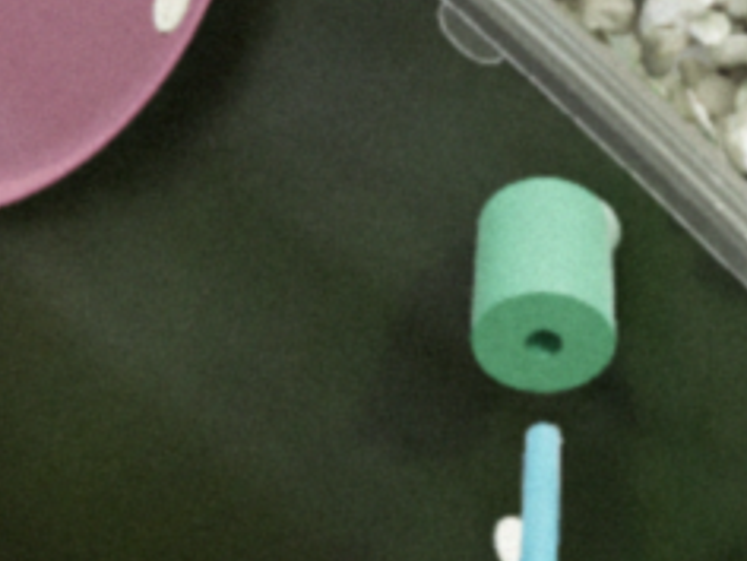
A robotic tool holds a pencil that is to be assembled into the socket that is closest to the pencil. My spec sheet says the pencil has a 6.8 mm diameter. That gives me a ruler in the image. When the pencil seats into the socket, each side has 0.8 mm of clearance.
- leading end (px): (543, 432)
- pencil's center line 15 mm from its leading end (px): (540, 493)
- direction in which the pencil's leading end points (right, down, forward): [0.04, -0.78, 0.62]
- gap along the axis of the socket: 30.5 mm
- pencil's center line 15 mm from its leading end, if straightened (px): (542, 493)
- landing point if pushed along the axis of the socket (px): (544, 323)
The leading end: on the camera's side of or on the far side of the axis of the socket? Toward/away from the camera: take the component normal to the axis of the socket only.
camera's side
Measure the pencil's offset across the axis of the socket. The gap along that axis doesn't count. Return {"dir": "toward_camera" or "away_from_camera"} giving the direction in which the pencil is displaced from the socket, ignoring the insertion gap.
{"dir": "toward_camera"}
